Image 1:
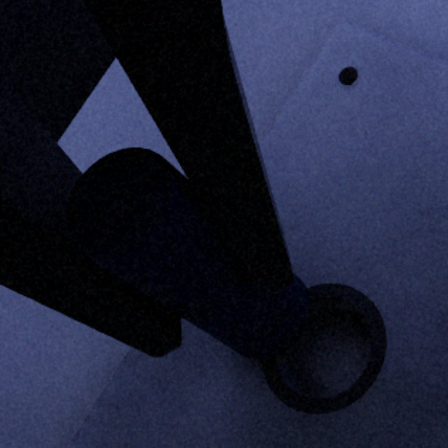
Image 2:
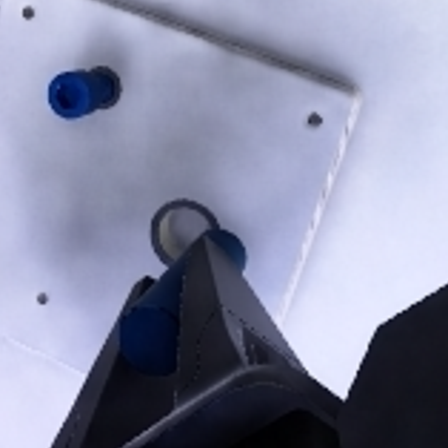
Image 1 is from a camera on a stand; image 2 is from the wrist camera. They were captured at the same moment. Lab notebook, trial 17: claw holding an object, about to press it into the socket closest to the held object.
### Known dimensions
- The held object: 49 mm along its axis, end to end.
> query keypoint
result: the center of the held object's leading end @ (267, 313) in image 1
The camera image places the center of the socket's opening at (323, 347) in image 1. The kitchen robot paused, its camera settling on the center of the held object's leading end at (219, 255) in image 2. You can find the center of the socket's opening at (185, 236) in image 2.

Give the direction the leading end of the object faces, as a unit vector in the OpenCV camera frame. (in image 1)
[0.26, 0.42, 0.87]
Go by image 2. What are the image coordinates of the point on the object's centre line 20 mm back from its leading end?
(196, 284)
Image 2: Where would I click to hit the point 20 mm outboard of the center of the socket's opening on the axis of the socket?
(159, 262)
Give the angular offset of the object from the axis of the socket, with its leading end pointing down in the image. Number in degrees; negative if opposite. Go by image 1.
1
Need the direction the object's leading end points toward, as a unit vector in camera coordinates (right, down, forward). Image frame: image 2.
[0.25, -0.12, 0.96]
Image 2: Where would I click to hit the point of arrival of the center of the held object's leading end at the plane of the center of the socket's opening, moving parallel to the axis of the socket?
(221, 253)
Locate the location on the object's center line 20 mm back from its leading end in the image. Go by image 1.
(216, 275)
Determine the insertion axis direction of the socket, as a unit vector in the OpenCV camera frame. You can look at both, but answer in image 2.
[0.25, -0.10, 0.96]
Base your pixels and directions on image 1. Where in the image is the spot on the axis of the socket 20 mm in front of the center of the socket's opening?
(276, 314)
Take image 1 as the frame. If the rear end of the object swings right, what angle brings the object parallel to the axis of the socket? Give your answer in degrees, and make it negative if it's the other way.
0
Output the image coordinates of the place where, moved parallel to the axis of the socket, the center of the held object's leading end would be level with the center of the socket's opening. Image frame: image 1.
(271, 316)
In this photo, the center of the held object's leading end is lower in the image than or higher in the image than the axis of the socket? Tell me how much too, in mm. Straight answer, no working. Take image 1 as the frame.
6.1 mm higher
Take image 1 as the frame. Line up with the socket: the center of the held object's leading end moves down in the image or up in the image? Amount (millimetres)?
6.1 mm down
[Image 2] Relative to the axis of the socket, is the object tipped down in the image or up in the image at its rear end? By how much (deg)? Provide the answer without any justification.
1° down
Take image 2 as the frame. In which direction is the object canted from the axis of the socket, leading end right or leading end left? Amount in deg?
0°
